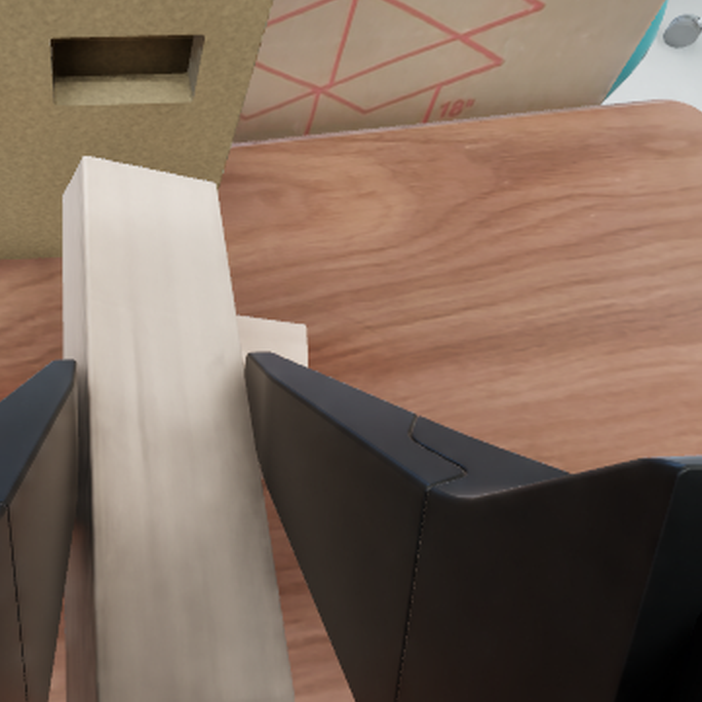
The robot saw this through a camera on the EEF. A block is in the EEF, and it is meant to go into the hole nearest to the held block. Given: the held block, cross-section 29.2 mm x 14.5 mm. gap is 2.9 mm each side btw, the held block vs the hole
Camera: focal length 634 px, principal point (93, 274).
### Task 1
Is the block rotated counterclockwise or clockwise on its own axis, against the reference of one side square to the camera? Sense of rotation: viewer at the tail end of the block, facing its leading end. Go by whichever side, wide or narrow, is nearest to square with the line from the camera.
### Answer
Clockwise
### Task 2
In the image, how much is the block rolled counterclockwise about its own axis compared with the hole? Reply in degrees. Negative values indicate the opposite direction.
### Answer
-19
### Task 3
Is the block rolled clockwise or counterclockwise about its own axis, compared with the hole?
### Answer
Clockwise
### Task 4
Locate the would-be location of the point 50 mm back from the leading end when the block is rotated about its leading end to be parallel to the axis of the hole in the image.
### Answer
(166, 424)
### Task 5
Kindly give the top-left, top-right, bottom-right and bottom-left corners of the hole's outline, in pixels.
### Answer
(49, 38), (206, 34), (192, 102), (53, 106)
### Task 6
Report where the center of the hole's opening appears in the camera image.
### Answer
(125, 72)
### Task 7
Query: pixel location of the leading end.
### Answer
(138, 189)
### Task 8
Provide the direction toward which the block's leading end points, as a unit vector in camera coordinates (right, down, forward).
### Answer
[-0.03, -0.87, 0.49]
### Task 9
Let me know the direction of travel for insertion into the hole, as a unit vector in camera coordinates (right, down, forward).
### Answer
[-0.06, -0.86, 0.51]
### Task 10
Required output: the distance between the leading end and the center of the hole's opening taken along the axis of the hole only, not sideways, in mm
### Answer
35 mm
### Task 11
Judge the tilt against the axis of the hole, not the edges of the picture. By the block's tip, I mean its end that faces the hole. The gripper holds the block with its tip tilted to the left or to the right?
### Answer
The tip is tilted to the right.
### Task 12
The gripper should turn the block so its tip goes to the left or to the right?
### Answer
So the tip goes to the left.
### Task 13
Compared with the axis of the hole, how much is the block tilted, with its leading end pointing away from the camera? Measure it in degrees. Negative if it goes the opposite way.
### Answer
-1
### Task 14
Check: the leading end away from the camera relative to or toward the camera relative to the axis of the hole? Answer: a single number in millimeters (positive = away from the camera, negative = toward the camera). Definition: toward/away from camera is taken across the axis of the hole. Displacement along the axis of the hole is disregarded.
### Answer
0
